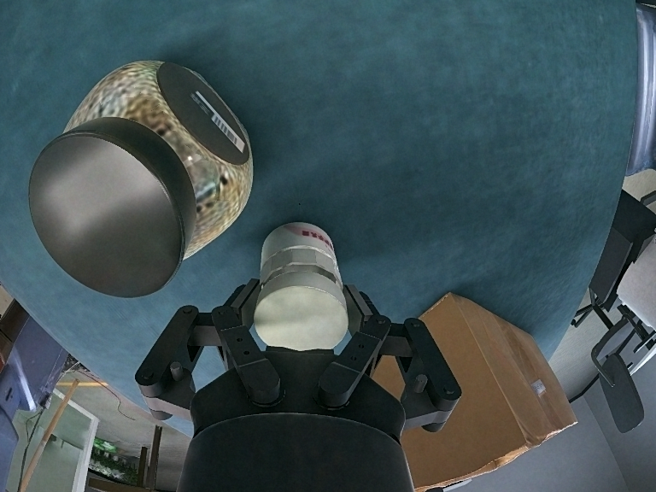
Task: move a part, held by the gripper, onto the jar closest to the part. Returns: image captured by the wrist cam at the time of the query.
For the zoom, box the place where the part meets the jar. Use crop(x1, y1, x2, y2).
crop(220, 210, 360, 350)
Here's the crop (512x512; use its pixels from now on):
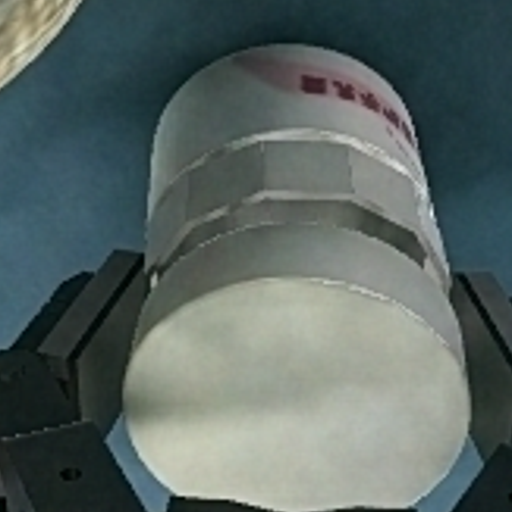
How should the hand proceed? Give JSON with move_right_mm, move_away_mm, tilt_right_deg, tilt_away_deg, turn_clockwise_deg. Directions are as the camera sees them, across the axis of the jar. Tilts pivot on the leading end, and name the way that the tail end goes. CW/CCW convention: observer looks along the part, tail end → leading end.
{"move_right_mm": 0.3, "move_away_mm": -4.4, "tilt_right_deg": 5, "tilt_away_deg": 9, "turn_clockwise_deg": 0}
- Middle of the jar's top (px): [296, 309]
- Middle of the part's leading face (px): [298, 356]
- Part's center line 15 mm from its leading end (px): [295, 417]
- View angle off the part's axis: 39°
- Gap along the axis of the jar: 6.8 mm
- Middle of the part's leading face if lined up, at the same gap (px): [299, 338]
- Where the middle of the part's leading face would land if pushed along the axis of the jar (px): [296, 327]
